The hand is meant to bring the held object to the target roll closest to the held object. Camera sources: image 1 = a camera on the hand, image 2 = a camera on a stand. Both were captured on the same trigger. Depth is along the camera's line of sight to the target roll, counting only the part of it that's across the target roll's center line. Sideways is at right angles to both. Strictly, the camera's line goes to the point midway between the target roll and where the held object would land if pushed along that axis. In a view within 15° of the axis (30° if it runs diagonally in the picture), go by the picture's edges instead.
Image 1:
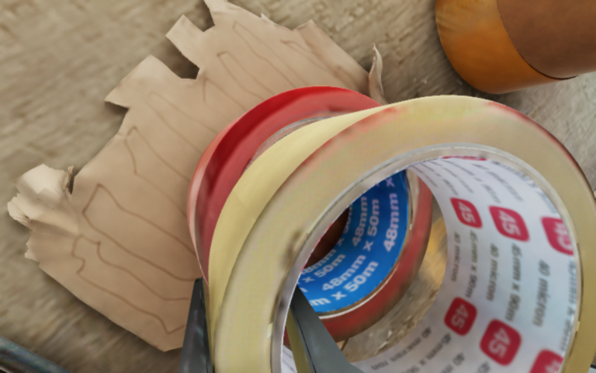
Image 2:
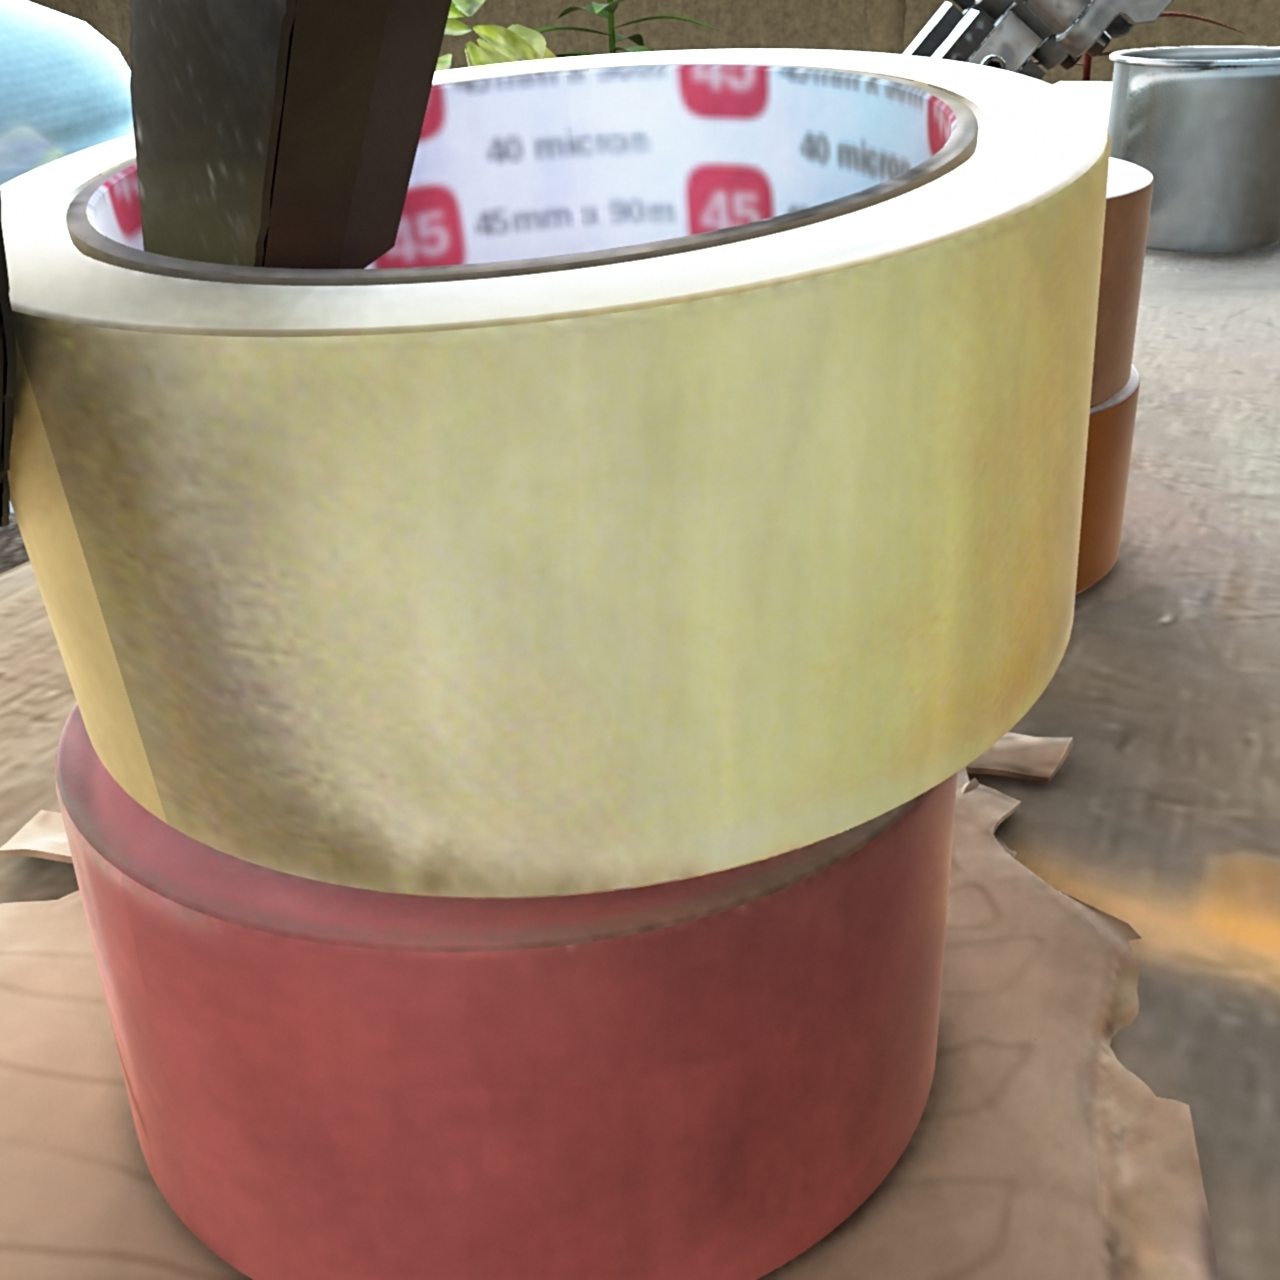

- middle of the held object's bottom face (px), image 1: [356, 261]
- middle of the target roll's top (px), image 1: [331, 219]
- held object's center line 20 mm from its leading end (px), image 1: [387, 283]
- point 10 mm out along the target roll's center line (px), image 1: [343, 223]
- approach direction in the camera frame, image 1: [-0.36, -0.06, 0.93]
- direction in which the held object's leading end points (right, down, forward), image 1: [-0.28, -0.11, 0.95]
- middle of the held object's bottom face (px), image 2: [577, 588]
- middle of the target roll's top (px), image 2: [515, 675]
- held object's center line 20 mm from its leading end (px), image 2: [555, 410]
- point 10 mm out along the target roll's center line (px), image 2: [509, 597]
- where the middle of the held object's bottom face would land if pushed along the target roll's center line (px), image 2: [583, 715]
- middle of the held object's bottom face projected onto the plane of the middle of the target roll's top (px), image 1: [336, 251]
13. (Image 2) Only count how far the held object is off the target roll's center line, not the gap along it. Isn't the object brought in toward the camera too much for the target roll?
Yes
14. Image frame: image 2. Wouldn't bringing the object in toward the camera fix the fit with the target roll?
No
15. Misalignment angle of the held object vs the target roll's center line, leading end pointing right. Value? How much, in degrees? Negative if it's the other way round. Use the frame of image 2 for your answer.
+4
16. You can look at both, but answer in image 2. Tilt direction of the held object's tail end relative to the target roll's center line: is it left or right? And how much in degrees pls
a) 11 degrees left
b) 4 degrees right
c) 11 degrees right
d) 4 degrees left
d
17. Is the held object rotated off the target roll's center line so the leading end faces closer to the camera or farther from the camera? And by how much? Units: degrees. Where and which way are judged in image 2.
5 degrees farther
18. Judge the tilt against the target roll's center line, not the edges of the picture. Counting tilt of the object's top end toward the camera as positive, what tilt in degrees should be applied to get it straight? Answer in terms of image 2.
-5°
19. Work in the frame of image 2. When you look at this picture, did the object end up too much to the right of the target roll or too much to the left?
right
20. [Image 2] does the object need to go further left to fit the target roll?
yes
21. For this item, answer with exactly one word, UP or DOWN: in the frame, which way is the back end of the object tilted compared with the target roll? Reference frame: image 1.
DOWN
